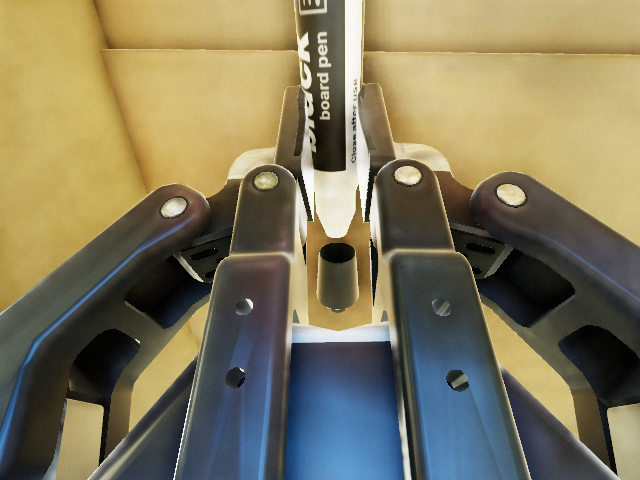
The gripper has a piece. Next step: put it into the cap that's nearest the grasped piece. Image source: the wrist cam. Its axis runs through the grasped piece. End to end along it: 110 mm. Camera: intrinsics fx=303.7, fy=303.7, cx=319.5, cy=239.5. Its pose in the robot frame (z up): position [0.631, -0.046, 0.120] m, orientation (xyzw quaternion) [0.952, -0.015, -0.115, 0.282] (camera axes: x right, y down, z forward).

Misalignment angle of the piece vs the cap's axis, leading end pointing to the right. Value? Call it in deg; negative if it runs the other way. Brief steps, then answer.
Leading end at (336, 232)
50 mm back along its center line: (332, 91)
If it were straight, that would be at (335, 90)
The difference has a component of 3.2 px to the left
At about 3.36 px/mm, that's 3.2 / 3.36 = 1.0 mm
Its rear end leans asin(1.0 / 50) = 1° that way, so its leading end points to the right
Final answer: +1

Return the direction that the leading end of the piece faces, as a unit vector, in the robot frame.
[-0.05, -1.00, -0.05]

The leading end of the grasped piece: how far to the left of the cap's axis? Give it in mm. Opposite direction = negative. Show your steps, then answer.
Leading end at (336, 232), cap at (337, 252)
Gap along the axis ≈ 11.4 mm
Pushed straight in, it lands at (336, 255)
Its miss has a component of 0.8 px to the left
Scale that way ≈ 2.43 px/mm
Offset = 0.8 / 2.43 = 0.3 mm
Final answer: +0.3

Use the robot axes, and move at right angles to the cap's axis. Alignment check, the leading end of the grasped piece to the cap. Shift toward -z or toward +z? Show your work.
Move to the right ≈ 0.3 mm, along [0.98, -0.06, -0.17]
Move further from the camera ≈ 2.0 mm, along [-0.17, 0.00, -0.99]
z: 0.3 × -0.17 + 2.0 × -0.99 = -2.0 mm
Final answer: -z

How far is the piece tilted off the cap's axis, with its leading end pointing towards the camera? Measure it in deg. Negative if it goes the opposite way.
-3

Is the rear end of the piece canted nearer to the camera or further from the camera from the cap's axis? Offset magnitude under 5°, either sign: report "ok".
ok

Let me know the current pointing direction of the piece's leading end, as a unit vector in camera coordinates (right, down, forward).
[0.06, 0.81, 0.58]

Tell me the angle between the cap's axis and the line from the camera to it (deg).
55

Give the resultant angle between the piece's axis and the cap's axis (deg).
3
